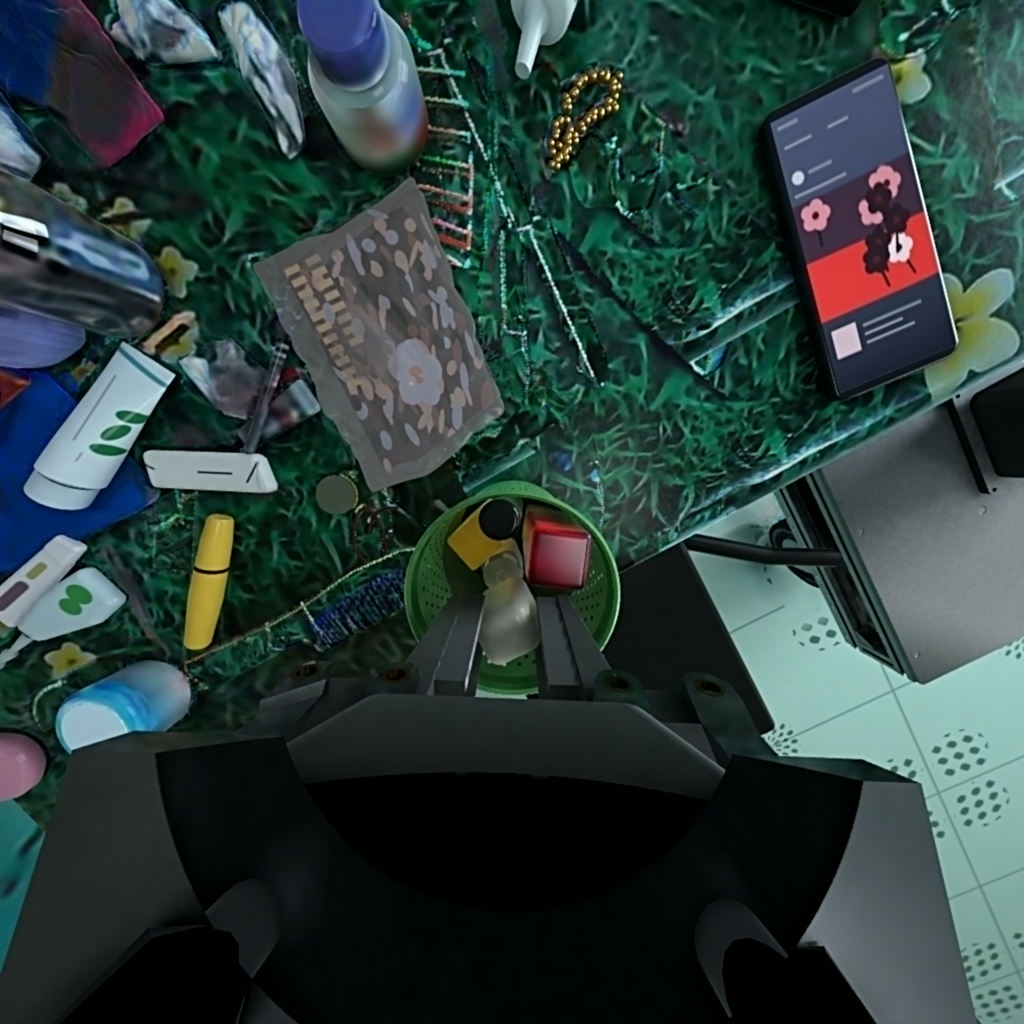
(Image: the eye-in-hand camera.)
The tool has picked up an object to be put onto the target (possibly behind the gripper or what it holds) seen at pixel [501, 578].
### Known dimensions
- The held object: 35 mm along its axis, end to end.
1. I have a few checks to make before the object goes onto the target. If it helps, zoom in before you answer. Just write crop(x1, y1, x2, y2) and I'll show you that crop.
crop(450, 560, 550, 660)
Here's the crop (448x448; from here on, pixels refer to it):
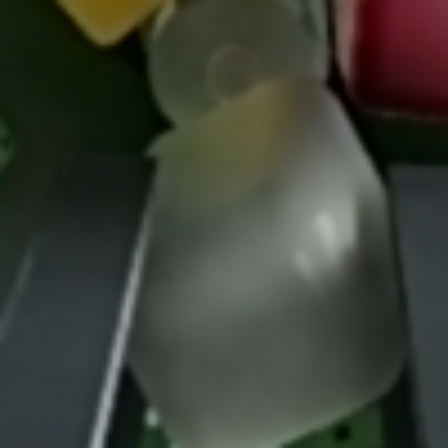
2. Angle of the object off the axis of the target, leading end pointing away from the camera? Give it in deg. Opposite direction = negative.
3
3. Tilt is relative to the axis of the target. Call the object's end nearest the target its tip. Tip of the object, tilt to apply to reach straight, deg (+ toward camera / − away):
3°
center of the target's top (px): (231, 84)
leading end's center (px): (264, 192)
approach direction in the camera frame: [0.01, -0.16, 0.99]
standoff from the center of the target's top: 32.2 mm
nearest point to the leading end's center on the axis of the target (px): (219, 193)
